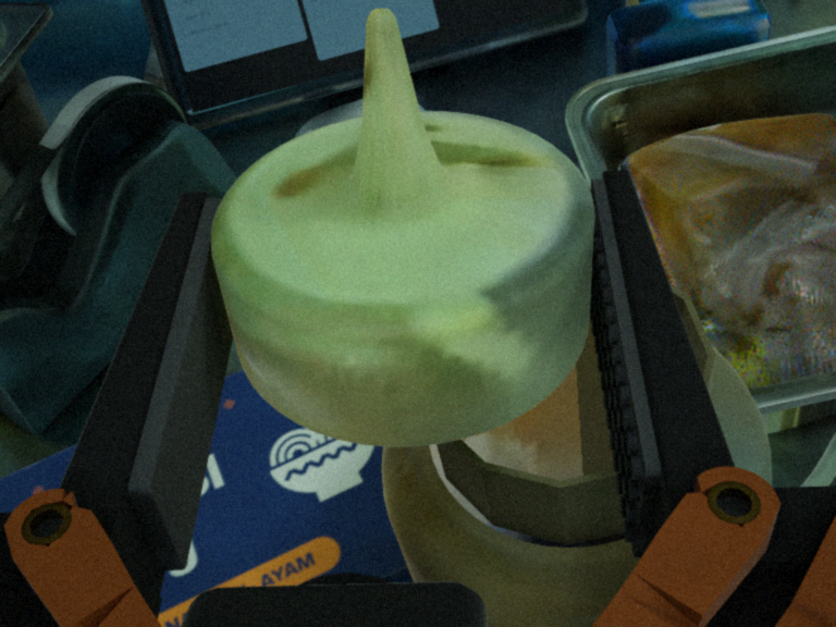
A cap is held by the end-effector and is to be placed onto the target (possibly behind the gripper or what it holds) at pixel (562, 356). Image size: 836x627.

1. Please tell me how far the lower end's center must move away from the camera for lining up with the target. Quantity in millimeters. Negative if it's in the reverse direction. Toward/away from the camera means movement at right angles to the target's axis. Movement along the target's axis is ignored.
0.0
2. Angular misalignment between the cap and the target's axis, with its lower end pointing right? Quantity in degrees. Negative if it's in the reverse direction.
-6
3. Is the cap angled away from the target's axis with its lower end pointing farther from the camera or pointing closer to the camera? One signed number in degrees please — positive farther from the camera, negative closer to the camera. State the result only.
-10
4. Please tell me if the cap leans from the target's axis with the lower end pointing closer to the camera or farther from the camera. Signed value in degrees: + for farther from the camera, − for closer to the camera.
-10
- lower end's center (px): (412, 317)
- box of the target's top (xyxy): [417, 248, 713, 486]
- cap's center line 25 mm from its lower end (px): (400, 205)
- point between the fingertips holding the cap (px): (407, 206)
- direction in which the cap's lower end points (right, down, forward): [0.07, 0.76, 0.65]
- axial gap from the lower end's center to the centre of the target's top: 19.7 mm
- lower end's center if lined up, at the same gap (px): (557, 293)
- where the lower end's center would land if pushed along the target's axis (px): (428, 379)
